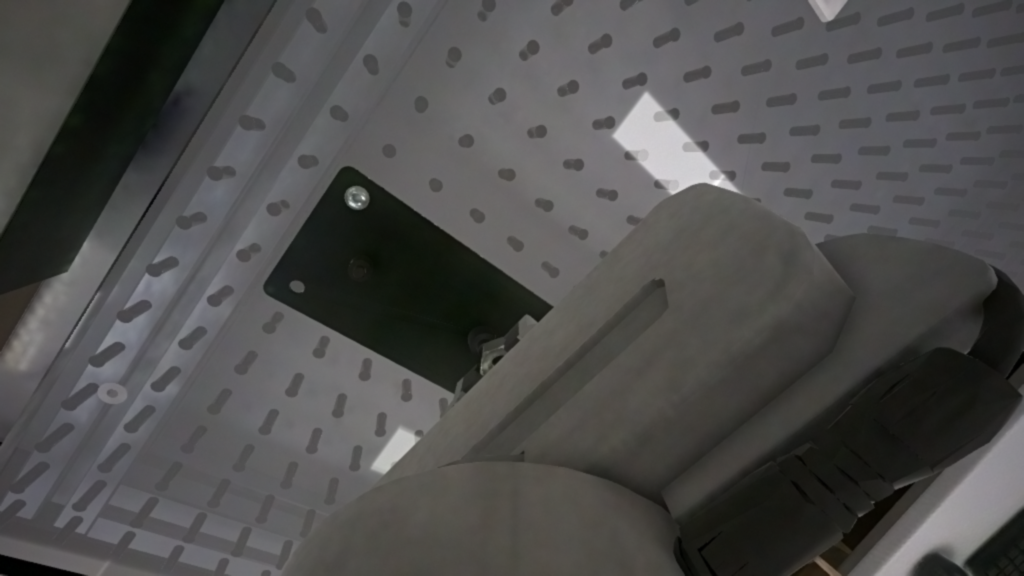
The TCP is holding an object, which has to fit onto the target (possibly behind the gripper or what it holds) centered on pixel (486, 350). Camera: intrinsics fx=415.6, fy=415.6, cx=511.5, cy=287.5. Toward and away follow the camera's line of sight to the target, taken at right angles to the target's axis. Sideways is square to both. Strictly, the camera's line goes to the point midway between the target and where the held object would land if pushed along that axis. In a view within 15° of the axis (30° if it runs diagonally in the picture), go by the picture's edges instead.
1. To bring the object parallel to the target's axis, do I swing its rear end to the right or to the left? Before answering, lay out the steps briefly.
Leading end at (502, 356)
10 mm back along its center line: (502, 366)
If it were straight, that would be at (506, 366)
The difference has a component of 4.4 px to the left
At about 2.23 px/mm, that's 4.4 / 2.23 = 2.0 mm
Its rear end leans asin(2.0 / 10) = 12° that way, so its leading end points to the right
Answer: right
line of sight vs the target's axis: 28°
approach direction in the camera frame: [-0.23, -0.30, 0.93]
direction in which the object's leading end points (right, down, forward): [-0.03, -0.31, 0.95]
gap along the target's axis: 9.8 mm
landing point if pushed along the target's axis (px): (497, 347)
